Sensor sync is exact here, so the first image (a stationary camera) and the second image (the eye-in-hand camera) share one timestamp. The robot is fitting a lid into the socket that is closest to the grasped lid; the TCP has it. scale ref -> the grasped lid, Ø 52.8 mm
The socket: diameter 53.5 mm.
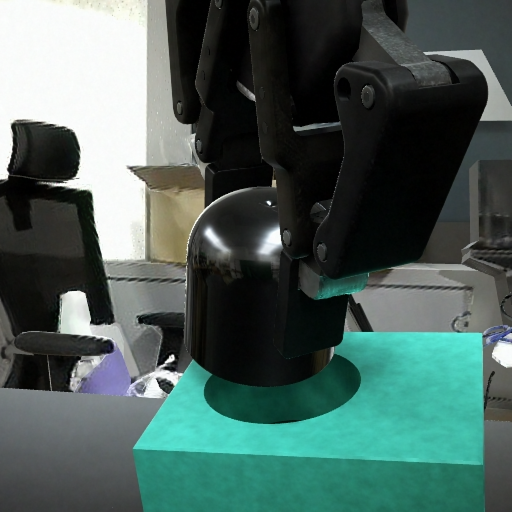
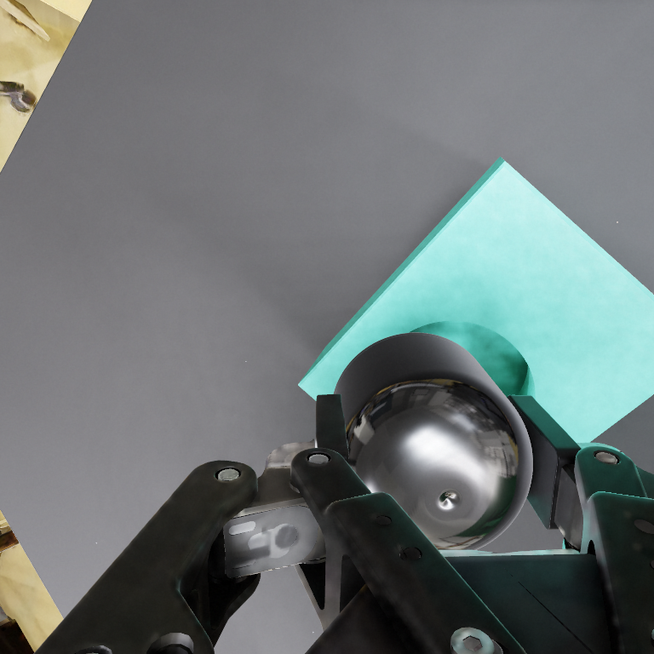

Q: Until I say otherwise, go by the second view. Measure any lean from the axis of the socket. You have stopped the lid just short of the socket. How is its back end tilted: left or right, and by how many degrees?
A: Right, 15.3°

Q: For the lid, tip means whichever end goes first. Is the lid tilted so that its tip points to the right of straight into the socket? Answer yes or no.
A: no

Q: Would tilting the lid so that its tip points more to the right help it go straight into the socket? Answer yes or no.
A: yes

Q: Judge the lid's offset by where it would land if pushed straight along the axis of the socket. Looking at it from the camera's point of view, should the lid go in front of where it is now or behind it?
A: front

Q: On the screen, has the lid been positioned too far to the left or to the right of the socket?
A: It has been positioned too far to the left.

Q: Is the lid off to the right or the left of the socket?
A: It's off to the left.

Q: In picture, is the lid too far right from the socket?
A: No

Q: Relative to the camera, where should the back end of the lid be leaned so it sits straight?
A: Away from the camera

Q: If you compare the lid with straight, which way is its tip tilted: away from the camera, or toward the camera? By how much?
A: Away from the camera, 4.7 degrees
